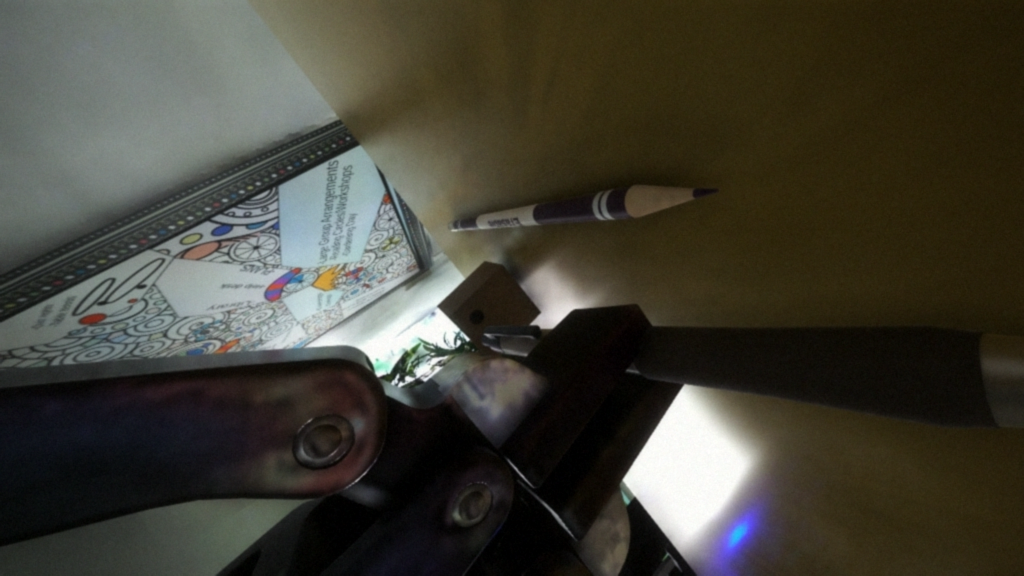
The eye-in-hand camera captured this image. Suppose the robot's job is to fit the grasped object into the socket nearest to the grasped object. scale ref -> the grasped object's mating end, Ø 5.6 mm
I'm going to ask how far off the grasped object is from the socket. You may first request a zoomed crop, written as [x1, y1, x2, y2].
[420, 300, 520, 400]
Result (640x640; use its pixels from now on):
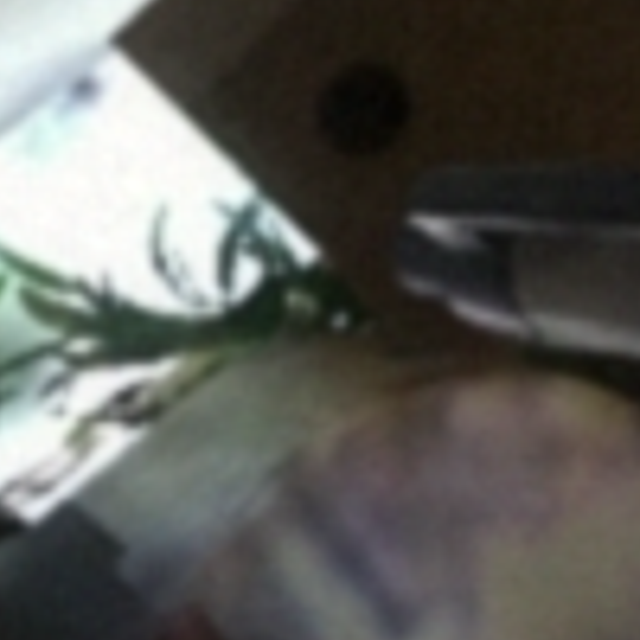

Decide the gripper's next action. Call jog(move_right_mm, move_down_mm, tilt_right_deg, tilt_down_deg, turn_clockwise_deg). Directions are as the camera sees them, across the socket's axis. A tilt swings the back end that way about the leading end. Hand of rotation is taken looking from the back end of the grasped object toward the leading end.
jog(6.7, -1.3, -4, 15, 0)

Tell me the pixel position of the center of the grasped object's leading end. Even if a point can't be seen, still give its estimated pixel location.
(425, 252)

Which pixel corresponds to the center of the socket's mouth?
(364, 110)

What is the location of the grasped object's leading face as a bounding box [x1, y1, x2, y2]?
[388, 212, 462, 292]

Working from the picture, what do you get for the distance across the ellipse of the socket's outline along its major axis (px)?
100 px

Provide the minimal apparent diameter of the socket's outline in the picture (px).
90 px

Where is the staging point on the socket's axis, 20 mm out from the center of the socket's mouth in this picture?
(446, 170)

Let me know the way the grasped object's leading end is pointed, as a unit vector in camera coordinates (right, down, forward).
[-0.46, 0.12, 0.88]

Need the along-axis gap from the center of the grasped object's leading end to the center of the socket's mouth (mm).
33.7 mm

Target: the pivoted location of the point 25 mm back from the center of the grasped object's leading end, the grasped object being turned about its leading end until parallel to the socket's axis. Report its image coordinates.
(573, 380)

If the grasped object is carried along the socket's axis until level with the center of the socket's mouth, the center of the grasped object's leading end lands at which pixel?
(288, 133)
